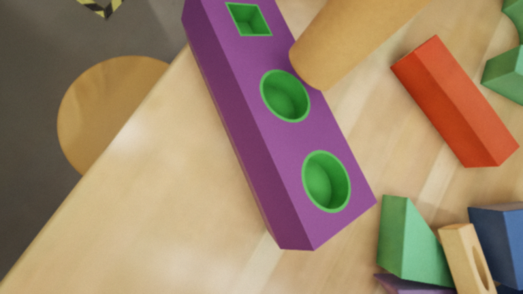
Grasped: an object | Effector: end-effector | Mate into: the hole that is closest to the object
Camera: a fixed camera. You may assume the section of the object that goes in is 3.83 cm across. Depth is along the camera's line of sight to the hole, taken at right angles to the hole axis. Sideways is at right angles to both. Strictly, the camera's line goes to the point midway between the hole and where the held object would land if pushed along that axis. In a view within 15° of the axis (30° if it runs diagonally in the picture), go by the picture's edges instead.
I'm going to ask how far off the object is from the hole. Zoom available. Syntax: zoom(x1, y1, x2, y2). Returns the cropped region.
zoom(230, 0, 430, 200)
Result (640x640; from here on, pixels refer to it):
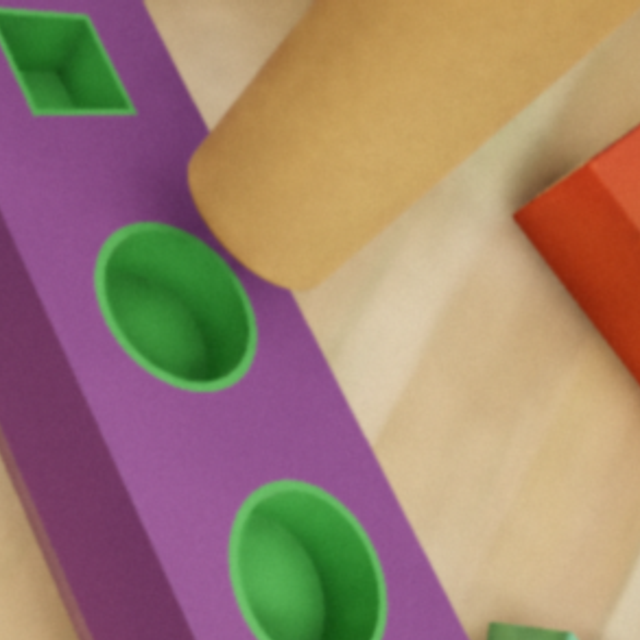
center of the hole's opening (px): (179, 304)
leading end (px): (258, 219)
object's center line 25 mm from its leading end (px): (348, 126)
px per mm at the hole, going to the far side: 2.9
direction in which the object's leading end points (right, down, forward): [-0.51, 0.44, 0.74]
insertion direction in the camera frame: [-0.45, 0.34, 0.83]
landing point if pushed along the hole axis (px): (183, 291)
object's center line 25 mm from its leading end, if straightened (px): (344, 135)
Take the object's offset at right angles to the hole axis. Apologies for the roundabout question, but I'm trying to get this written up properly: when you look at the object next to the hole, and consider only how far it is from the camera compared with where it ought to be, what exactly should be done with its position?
Move it closer to the camera
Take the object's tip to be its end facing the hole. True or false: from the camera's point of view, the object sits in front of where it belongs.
False
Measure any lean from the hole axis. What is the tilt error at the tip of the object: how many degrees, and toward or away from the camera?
8.2° toward the camera
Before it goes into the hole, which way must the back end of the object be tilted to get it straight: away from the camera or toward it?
The back end must be tilted 8.2° toward the camera.
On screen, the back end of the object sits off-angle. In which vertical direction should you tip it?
Down
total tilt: 8.4°
